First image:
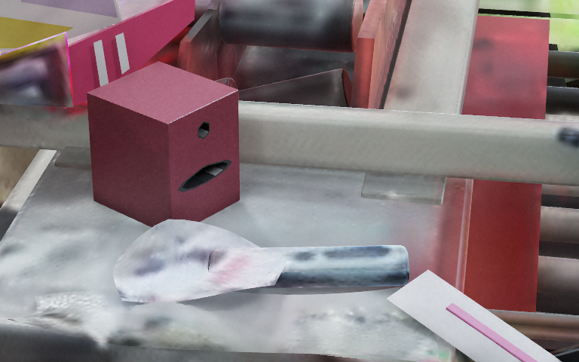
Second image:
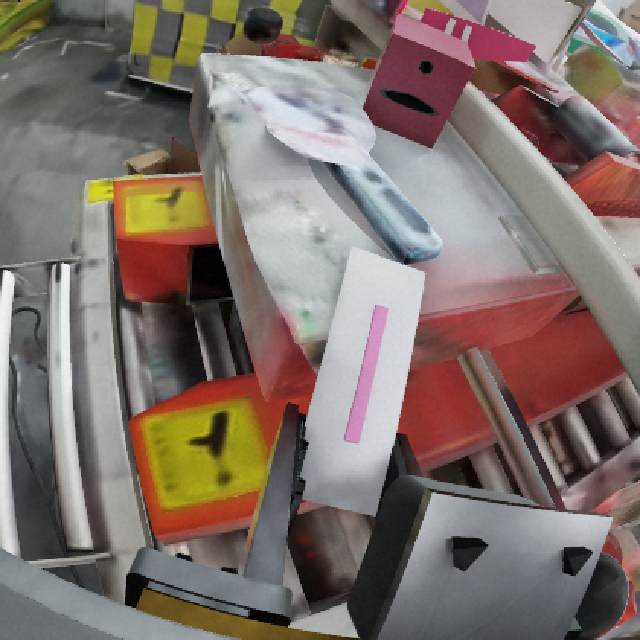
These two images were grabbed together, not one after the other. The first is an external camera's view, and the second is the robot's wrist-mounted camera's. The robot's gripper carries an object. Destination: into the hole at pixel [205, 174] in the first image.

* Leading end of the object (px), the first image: [407, 283]
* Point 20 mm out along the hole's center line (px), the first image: [237, 187]
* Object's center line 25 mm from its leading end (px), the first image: [454, 316]
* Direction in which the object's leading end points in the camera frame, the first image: [-0.74, -0.51, 0.43]
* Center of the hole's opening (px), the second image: [410, 101]
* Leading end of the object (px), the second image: [389, 259]
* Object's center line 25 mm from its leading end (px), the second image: [376, 319]
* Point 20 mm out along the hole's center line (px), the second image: [409, 116]
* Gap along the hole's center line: 113.5 mm
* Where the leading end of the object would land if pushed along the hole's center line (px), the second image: [403, 123]
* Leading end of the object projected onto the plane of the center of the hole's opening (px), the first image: [208, 201]
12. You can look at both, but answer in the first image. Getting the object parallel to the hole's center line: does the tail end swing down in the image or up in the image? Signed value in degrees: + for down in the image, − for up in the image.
-12
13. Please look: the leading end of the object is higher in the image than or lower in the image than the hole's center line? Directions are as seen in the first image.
Lower
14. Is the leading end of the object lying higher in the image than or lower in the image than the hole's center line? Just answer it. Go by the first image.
Lower
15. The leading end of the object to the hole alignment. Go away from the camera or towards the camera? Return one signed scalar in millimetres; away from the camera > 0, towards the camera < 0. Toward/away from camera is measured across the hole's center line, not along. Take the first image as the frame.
-10.2
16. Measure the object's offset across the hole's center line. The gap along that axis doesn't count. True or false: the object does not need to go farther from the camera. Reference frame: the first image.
True
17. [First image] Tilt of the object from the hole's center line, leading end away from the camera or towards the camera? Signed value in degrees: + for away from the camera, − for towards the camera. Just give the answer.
-9
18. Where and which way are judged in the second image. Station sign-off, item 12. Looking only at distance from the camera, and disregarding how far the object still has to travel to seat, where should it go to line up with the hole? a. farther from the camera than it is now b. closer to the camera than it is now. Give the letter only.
b
